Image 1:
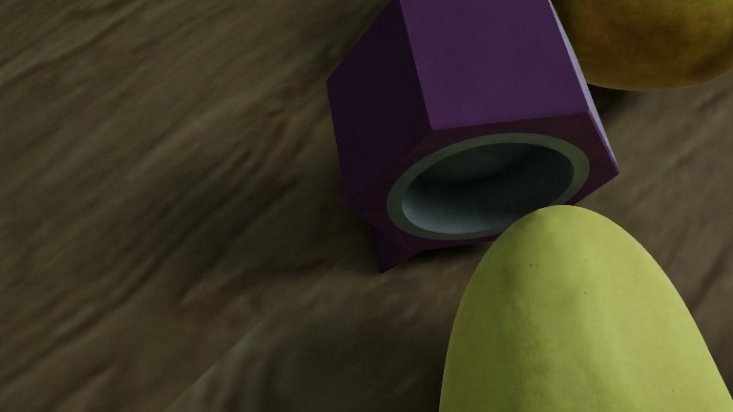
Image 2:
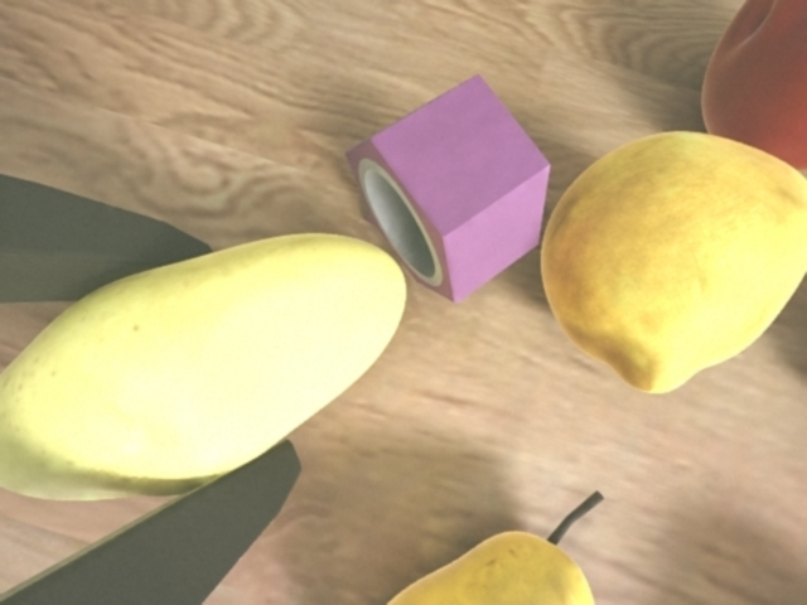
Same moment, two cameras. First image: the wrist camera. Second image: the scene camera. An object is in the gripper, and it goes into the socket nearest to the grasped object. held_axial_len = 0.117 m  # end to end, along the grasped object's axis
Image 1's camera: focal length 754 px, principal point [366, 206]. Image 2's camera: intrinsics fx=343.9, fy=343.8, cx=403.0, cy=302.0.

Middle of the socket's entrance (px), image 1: [487, 191]
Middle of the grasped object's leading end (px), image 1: [558, 210]
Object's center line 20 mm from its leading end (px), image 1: [566, 306]
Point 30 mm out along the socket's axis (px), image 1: [524, 326]
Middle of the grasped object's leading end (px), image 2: [401, 271]
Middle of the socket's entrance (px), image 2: [398, 226]
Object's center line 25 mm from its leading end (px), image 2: [322, 308]
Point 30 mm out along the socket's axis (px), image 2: [315, 281]
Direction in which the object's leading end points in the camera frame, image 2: [0.90, -0.42, 0.04]
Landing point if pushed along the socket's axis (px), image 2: [423, 256]
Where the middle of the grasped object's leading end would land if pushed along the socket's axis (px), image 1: [547, 176]
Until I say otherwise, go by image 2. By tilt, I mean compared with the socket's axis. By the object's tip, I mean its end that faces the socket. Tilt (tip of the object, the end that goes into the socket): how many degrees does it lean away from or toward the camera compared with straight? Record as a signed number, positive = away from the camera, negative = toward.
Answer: -8°
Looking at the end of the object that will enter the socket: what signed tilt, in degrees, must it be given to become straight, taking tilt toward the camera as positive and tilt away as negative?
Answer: -8°
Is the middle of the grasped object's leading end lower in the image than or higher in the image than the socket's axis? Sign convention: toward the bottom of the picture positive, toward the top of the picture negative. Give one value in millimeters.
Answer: +11
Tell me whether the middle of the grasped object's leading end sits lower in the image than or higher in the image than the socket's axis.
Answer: Lower
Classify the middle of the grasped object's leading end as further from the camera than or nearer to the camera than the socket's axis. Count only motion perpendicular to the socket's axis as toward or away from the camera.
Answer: Nearer
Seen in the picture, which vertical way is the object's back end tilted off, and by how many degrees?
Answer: Up, 9°
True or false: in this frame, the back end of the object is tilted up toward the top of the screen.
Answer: True
